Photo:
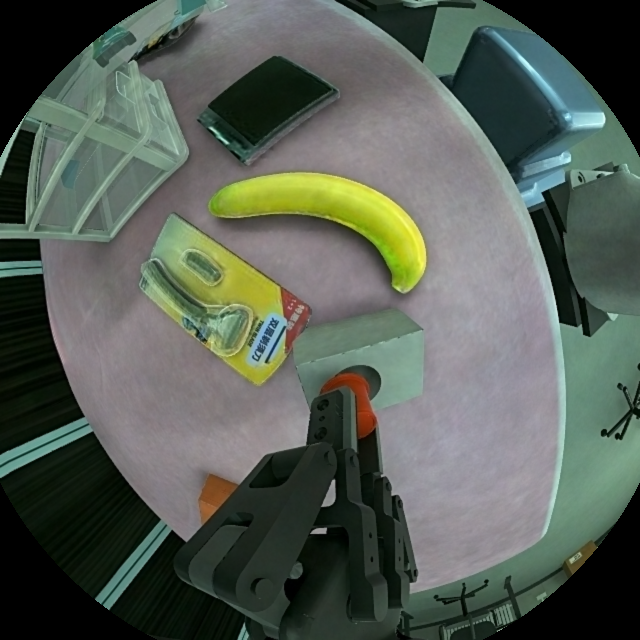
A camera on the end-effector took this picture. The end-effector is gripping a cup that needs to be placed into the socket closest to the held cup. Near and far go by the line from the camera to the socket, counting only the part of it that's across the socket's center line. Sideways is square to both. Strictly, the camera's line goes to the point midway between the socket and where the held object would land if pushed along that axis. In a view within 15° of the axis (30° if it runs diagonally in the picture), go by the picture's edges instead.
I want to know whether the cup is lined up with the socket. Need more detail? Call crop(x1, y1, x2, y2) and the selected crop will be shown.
crop(290, 340, 410, 460)
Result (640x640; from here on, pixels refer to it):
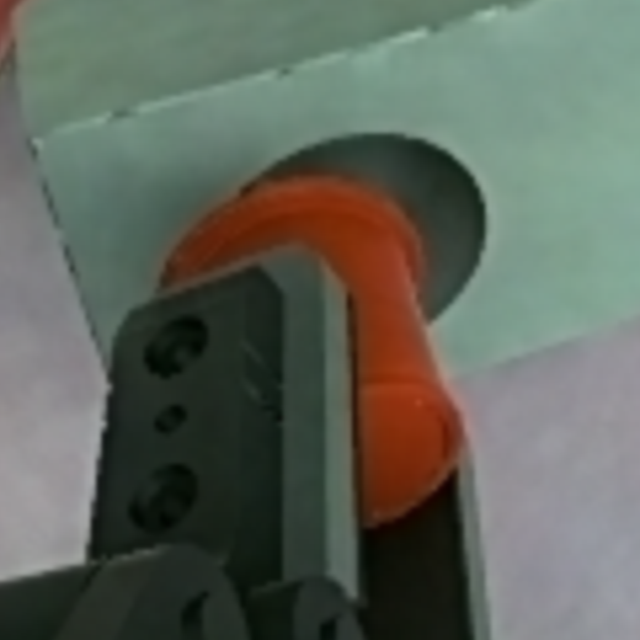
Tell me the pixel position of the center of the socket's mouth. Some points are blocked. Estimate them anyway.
[347, 256]
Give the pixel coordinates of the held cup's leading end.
[288, 286]
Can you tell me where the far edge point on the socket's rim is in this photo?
[383, 350]
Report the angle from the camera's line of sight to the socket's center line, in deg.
42
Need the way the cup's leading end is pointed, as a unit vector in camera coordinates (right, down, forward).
[-0.17, -0.38, 0.91]
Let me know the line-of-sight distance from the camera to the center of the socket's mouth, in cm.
15.6 cm
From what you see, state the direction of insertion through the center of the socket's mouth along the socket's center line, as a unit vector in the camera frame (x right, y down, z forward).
[-0.15, -0.39, 0.91]
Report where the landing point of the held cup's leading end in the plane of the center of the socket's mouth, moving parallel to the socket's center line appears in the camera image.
[282, 267]
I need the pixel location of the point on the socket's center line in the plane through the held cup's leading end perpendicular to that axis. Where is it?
[355, 274]
